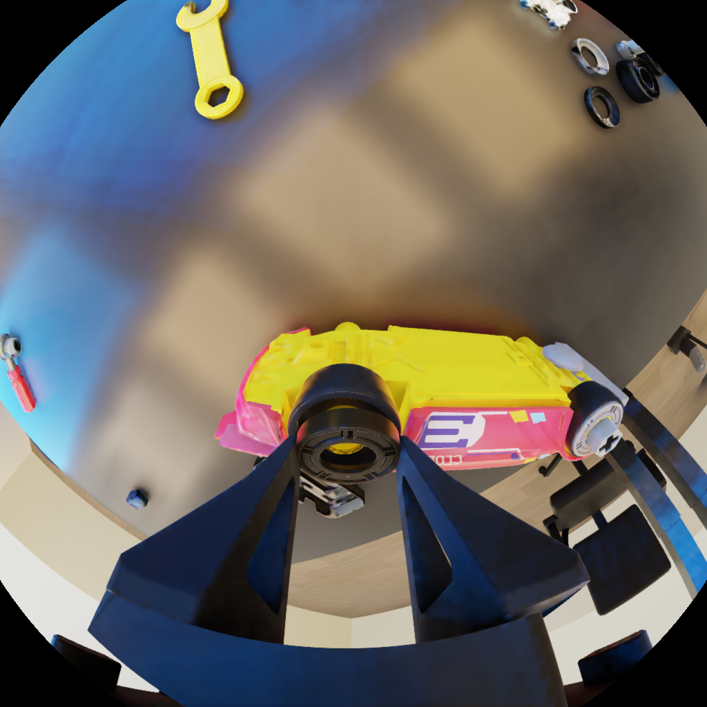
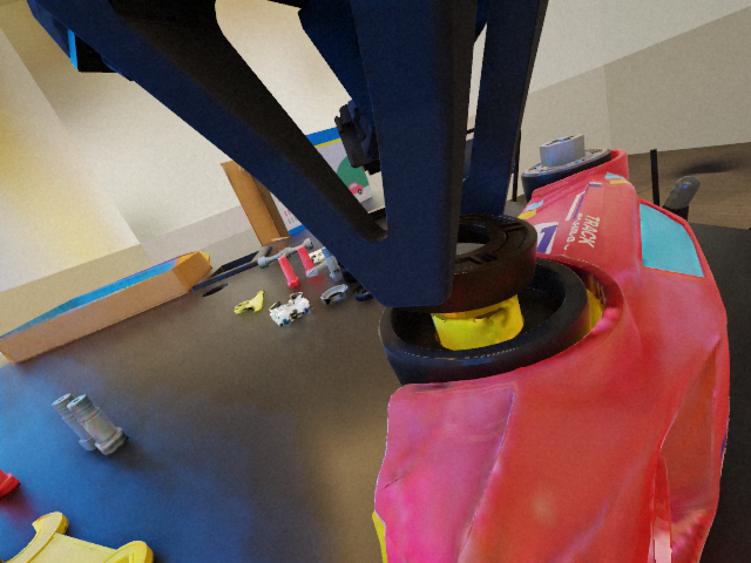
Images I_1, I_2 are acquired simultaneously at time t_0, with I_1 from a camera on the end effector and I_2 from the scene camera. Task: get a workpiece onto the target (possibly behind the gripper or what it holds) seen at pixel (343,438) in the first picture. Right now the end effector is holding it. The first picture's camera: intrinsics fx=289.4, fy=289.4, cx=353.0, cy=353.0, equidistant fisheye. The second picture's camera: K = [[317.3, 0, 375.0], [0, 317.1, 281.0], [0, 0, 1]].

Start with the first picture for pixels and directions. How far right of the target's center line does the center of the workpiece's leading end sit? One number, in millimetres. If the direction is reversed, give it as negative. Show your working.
Leading end at (348, 441), target at (343, 438)
Gap along the axis ≈ 6.8 mm
Pushed straight on, it lands at (348, 429)
Its miss has a component of 5.1 px right
Scale that way ≈ 2.49 px/mm
Offset = 5.1 / 2.49 = 2.0 mm
Answer: 2.0
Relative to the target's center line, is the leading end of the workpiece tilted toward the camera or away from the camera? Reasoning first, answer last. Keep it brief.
If it were straight, the workpiece would be seen about 44° from end-on
It's seen about 54° from end-on
Its rear end leans 54 - 44 = 10° away from the camera, so its leading end points toward the camera
Answer: Toward
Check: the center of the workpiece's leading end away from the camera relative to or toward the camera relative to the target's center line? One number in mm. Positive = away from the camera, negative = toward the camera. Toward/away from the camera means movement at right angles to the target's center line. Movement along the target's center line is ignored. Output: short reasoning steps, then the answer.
The first picture: leading end at (348, 441), target at (343, 438)
The second picture: leading end at (447, 270), target at (470, 298)
Let g be the gap along the axis, d the offset away from the first picture's camera, and s the offset to the right in the first picture
s ≈ 2.1 mm
In the first picture it looks 1.1 mm out along the axis: 0.69 g + 0.72 d - 0.01 s = 1.1
In the second picture it looks 7.9 mm out along the axis: 0.88 g - 0.2 d + 0.42 s = 7.9
Solving: g = 6.8 mm, d = -5.0 mm
Answer: -5.0
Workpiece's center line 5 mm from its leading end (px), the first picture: (348, 452)
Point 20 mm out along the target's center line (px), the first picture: (341, 476)
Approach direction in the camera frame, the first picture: [0.00, -0.45, 0.89]
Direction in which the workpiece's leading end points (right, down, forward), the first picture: [-0.01, -0.60, 0.80]
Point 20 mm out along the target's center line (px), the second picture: (448, 218)
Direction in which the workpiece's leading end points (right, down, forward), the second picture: [0.19, 0.88, 0.43]
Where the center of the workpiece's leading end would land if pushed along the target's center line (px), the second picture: (454, 294)
